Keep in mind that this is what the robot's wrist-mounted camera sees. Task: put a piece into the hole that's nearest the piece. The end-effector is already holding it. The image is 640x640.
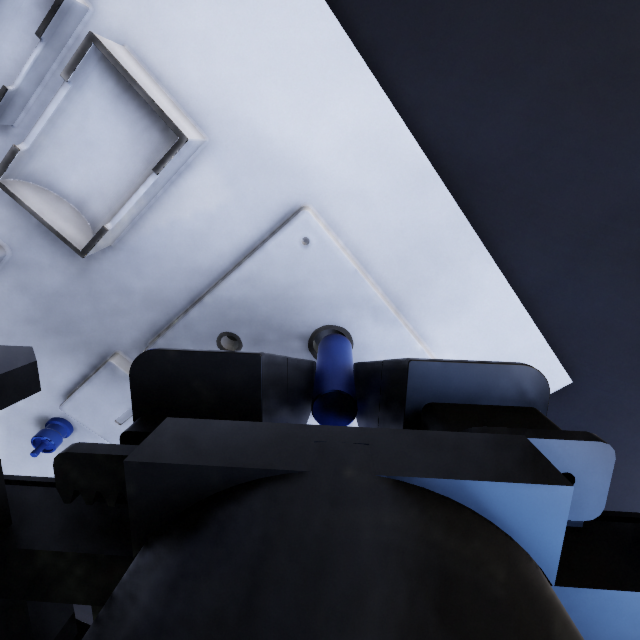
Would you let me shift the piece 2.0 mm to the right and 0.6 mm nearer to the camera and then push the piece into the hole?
No. That move goes the wrong way. Tilt the piece's tail end 6° further from the camera, pivoting on its leading end. Shift the piece 2.0 mm to the left and 0.6 mm nearer to the camera. Then push it straight in.
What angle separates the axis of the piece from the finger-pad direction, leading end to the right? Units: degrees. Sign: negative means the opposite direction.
-1
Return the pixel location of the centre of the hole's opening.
(330, 344)
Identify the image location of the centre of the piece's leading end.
(335, 348)
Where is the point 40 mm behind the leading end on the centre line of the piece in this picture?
(334, 395)
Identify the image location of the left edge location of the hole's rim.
(312, 344)
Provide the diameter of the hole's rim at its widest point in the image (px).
35 px
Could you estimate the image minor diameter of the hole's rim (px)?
30 px
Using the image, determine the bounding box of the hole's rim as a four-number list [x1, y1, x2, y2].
[313, 329, 348, 359]
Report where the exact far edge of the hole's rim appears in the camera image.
(330, 359)
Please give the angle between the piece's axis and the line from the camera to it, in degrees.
25°
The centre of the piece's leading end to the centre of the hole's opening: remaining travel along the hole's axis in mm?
2.6 mm
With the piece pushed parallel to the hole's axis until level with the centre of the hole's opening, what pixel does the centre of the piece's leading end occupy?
(334, 345)
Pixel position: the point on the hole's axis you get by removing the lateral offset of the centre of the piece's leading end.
(330, 347)
